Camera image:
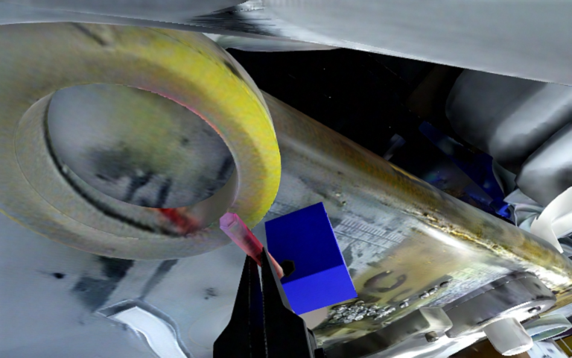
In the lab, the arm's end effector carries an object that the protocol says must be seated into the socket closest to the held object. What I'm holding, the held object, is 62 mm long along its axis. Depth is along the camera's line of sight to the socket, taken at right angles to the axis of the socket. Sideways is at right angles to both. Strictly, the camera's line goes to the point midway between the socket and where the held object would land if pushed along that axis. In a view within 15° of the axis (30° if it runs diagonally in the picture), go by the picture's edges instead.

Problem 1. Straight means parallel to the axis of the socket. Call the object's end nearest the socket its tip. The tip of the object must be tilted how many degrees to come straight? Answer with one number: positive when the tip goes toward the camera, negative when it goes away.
+10°

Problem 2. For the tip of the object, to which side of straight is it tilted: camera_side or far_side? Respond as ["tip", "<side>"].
["tip", "far_side"]

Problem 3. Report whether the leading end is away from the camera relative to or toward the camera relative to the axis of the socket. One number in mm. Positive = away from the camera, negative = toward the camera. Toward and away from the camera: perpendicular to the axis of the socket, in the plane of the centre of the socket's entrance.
-0.8

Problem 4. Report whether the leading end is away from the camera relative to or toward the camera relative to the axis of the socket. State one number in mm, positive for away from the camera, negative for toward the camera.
-0.8

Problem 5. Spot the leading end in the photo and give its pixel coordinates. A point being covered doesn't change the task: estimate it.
(277,274)

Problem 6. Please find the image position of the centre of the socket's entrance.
(286,268)

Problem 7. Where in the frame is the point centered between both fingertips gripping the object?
(257,246)

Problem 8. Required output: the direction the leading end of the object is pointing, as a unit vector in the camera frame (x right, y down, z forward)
[0.25, 0.58, 0.77]

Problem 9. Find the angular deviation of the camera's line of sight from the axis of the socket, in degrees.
33°

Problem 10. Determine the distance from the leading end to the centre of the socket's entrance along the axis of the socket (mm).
2.0 mm

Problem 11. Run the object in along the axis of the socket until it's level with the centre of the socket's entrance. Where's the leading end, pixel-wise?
(279,275)

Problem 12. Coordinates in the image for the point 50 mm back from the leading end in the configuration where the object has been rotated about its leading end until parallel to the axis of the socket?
(232,219)
